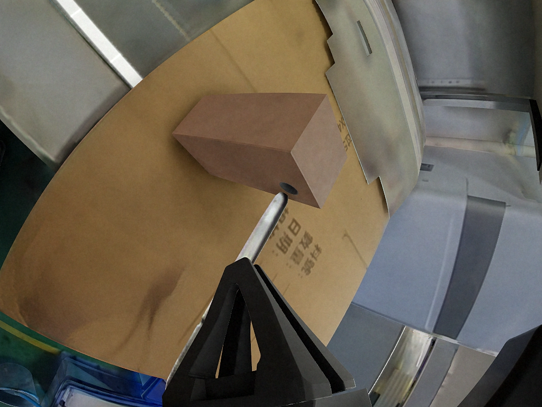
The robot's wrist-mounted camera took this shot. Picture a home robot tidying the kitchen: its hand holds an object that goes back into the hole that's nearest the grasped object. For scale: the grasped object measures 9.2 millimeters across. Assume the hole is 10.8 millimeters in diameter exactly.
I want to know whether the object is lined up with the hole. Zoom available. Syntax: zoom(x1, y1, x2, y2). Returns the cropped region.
zoom(240, 150, 340, 250)
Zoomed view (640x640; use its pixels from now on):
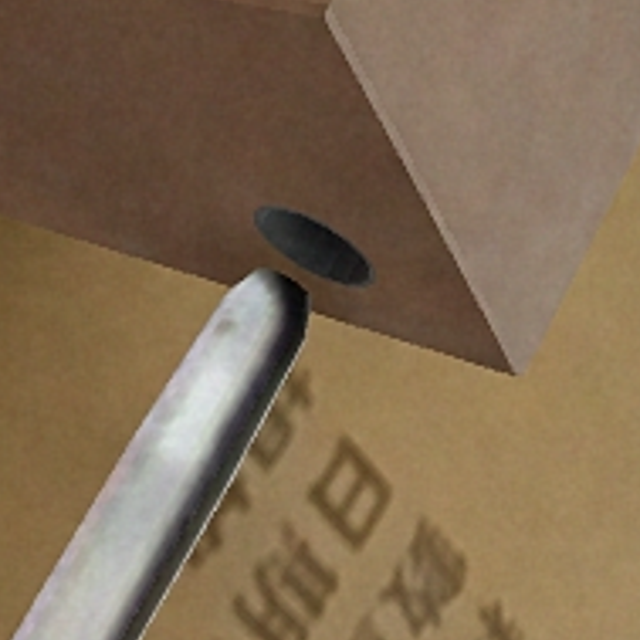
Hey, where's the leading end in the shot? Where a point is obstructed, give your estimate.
[285, 283]
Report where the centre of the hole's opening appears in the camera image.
[314, 247]
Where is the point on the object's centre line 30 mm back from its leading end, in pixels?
[119, 567]
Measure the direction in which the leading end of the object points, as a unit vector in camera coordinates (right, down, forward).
[0.49, -0.82, 0.30]
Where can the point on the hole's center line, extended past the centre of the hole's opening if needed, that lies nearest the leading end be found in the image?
[305, 261]
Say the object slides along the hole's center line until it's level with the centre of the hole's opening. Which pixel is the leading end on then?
[293, 269]
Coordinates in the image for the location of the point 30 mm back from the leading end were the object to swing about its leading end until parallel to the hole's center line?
[116, 567]
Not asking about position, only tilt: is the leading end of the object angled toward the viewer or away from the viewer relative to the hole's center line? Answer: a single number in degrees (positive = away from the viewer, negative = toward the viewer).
1
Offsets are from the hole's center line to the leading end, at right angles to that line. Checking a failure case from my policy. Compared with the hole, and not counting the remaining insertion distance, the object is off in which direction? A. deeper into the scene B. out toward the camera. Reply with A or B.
A
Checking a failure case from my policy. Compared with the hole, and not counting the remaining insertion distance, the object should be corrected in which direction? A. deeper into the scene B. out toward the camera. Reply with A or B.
B
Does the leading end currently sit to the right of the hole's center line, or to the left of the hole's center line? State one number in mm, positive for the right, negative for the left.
-0.6
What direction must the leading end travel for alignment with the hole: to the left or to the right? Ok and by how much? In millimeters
right, 0.6 mm
